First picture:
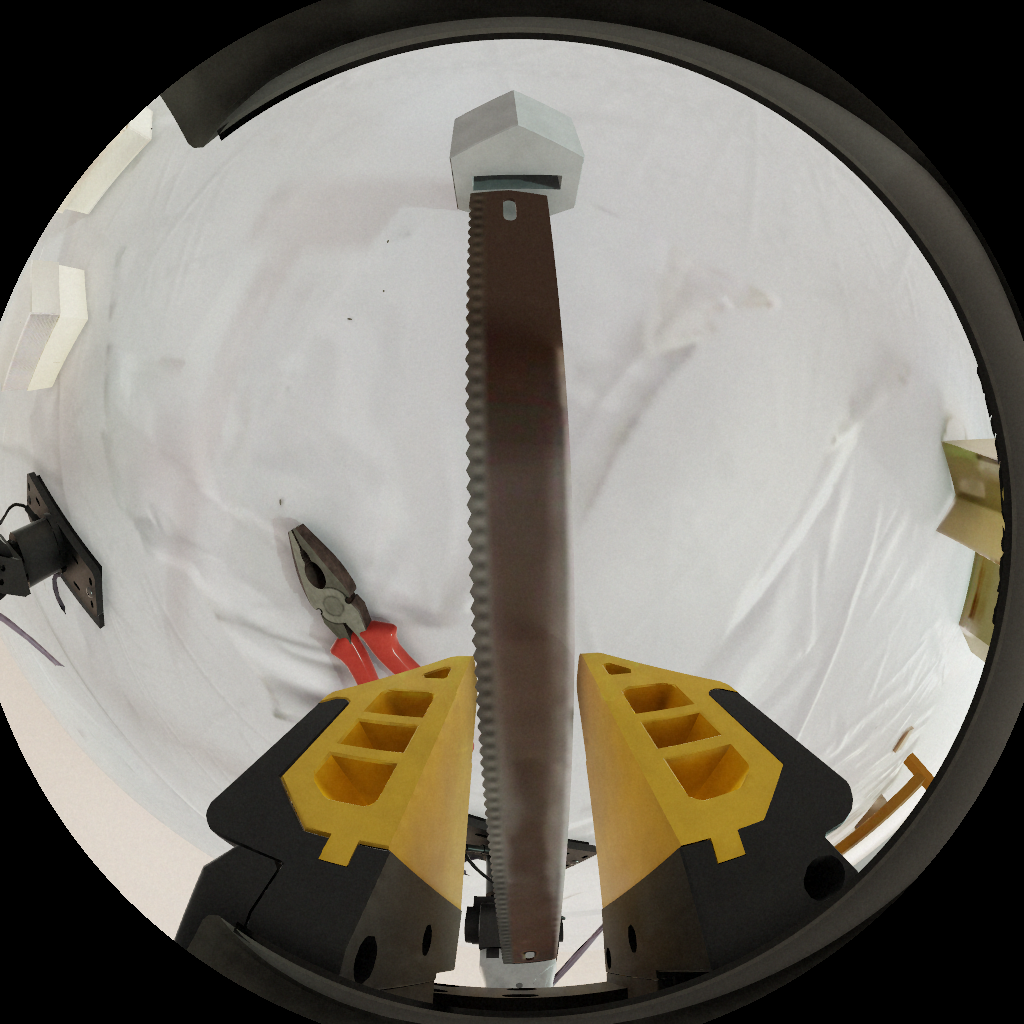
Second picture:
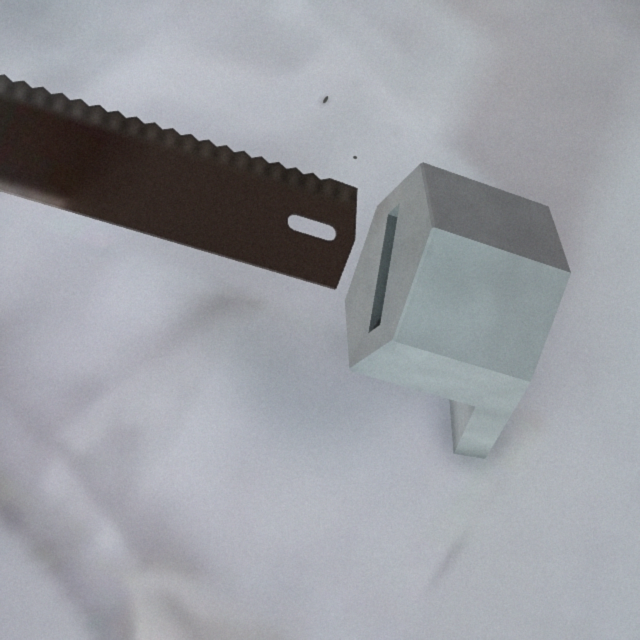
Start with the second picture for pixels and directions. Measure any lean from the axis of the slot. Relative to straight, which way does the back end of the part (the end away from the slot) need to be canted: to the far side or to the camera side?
Camera side
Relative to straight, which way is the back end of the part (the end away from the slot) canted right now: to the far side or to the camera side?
Far side
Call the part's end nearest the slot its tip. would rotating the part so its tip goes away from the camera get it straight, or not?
yes
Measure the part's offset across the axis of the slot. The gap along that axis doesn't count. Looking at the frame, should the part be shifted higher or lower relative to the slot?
Lower
